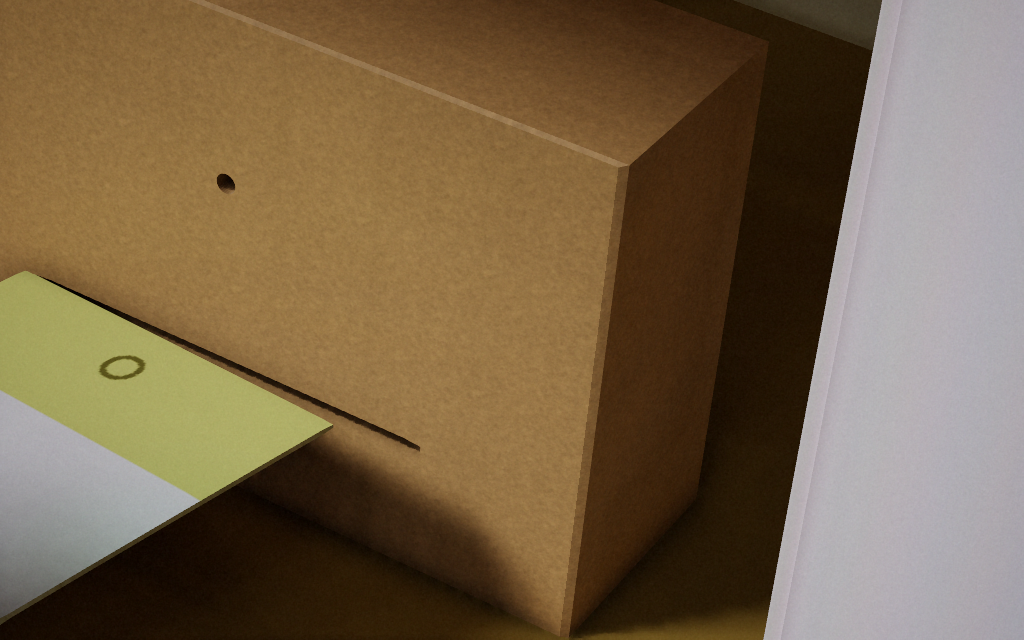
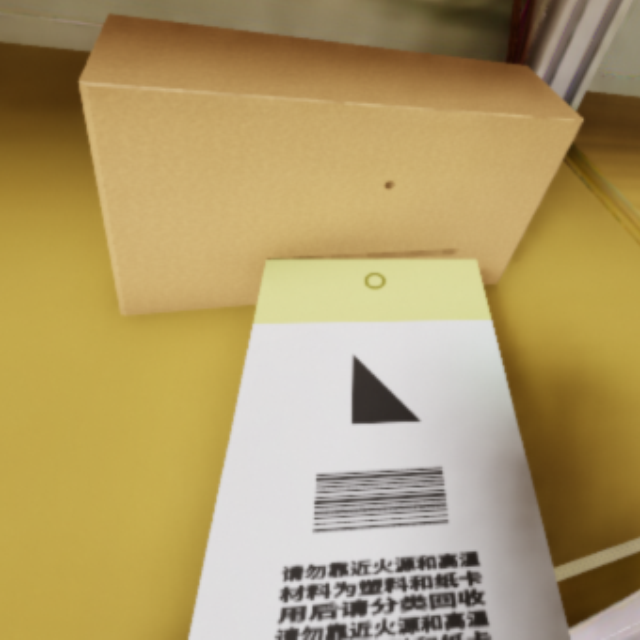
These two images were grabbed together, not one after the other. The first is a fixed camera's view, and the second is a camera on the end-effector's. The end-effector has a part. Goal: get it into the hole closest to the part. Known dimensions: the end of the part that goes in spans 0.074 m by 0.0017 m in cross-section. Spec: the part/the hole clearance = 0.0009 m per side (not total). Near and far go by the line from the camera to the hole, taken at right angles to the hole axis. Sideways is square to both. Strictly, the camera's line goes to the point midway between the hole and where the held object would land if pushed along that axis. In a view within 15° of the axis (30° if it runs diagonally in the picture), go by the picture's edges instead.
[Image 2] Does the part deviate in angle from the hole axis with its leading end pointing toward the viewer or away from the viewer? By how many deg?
3 degrees away
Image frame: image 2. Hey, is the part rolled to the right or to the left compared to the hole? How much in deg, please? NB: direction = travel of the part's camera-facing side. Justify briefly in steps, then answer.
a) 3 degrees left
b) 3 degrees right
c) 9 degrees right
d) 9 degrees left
Across its leading end, its midline runs from (273, 260) to (469, 259)
Matched to the hole, that would run from (273, 249) to (465, 269)
So it's rolled about 9° to the left
Answer: d
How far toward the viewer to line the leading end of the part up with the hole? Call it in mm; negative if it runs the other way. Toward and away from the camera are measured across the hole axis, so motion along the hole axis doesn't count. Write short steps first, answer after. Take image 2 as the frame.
Image 2: leading end at (374, 260), hole at (369, 256)
Image 1: leading end at (171, 344), hole at (221, 365)
Let g be the gap along the axis, d the offset away from image 2's camera, and s the offset to the right in image 2
s ≈ 1.1 mm
In image 2 it looks 1.7 mm out along the axis: 0.76 g + 0.64 d = 1.7
In image 1 it looks -7.4 mm across the axis (down is positive): 0.87 d + 0.5 s = -7.4
Solving: g = 9.9 mm, d = -9.1 mm
Answer: -9.1
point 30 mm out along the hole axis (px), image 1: (105, 459)
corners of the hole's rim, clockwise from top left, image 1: (35, 273), (420, 445), (418, 463), (35, 290)
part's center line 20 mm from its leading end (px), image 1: (71, 400)
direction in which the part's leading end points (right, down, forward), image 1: [0.69, -0.42, 0.60]
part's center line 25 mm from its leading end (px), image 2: (375, 320)
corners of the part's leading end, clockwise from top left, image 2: (273, 259), (469, 258), (469, 260), (274, 261)
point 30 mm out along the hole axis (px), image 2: (390, 321)
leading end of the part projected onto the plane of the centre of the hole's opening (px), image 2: (367, 239)
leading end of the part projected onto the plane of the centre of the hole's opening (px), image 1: (209, 314)
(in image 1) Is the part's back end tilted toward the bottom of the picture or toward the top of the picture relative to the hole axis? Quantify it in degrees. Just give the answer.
8 degrees up
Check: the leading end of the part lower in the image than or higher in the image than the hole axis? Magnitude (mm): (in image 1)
7.5 mm higher
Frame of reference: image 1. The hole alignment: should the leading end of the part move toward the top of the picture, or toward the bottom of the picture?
down
